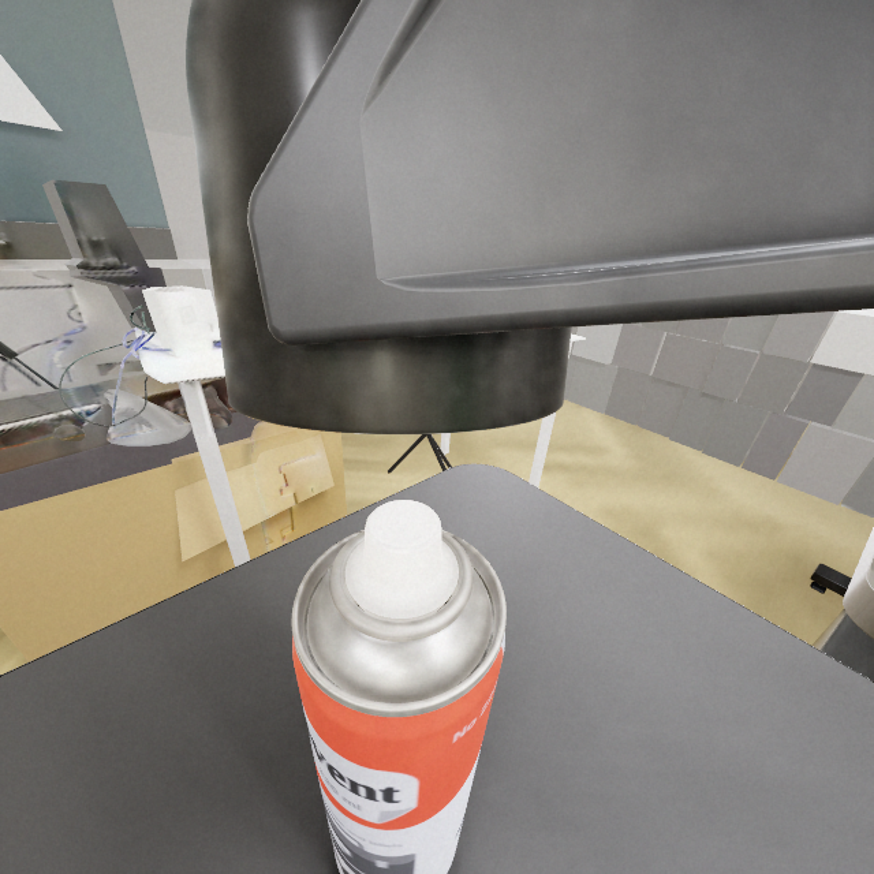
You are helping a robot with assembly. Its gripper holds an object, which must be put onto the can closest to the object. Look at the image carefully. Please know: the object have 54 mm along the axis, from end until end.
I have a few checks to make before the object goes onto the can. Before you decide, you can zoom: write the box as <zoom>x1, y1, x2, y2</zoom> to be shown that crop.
<zoom>120, 220, 630, 730</zoom>
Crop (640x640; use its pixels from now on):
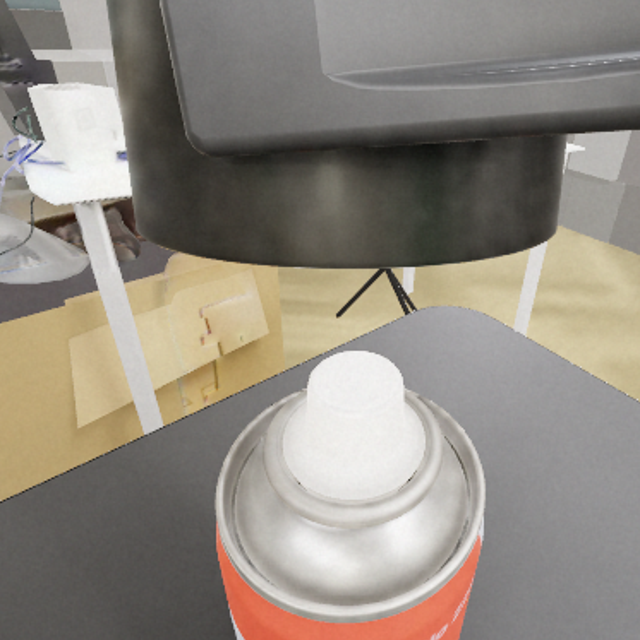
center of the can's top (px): (356, 378)
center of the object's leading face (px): (354, 214)
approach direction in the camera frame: [-0.06, 0.87, 0.48]
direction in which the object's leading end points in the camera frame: [-0.02, 0.96, 0.29]
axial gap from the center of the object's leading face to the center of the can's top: 30.2 mm
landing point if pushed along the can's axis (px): (352, 383)
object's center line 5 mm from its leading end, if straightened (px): (355, 179)
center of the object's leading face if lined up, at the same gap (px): (360, 211)
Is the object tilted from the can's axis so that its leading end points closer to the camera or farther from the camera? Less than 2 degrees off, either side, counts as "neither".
closer
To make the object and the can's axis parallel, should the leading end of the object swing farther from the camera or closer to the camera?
farther
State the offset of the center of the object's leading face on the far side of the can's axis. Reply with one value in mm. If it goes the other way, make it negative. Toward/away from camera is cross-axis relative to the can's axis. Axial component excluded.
-1.3
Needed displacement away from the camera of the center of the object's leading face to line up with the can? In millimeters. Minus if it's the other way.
1.3
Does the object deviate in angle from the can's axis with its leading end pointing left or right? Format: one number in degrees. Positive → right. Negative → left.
1
